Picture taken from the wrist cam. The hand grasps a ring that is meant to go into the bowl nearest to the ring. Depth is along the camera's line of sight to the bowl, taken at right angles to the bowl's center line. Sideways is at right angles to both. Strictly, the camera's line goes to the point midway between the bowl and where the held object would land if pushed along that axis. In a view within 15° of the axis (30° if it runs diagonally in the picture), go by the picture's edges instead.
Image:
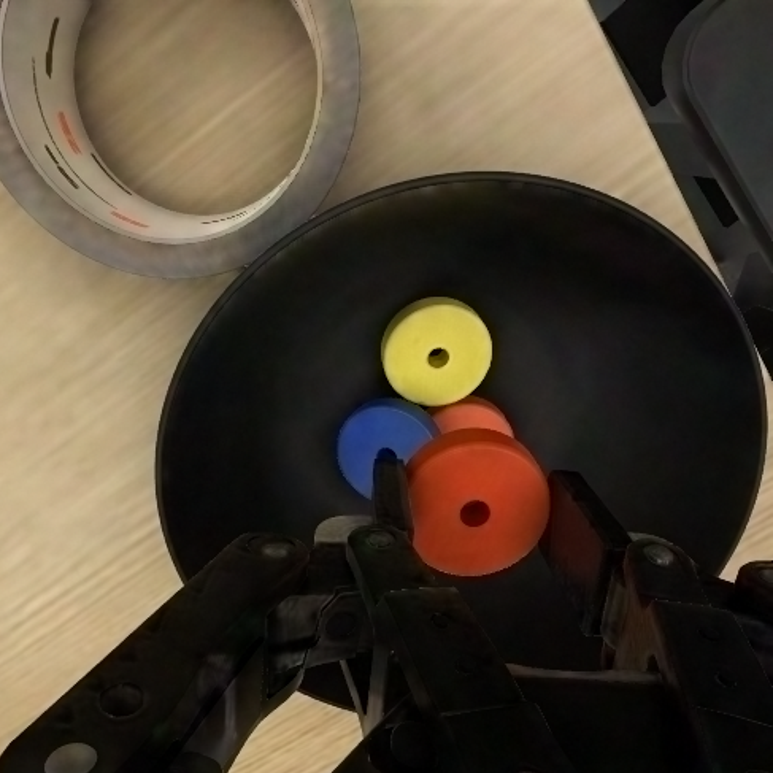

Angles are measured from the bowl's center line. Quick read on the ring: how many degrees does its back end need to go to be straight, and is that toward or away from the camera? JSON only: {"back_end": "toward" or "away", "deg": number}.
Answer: {"back_end": "away", "deg": 3}
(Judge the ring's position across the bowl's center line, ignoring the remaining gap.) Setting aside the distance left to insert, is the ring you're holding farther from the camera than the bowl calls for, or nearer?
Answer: Nearer
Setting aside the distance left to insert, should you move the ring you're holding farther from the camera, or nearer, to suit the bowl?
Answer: Farther
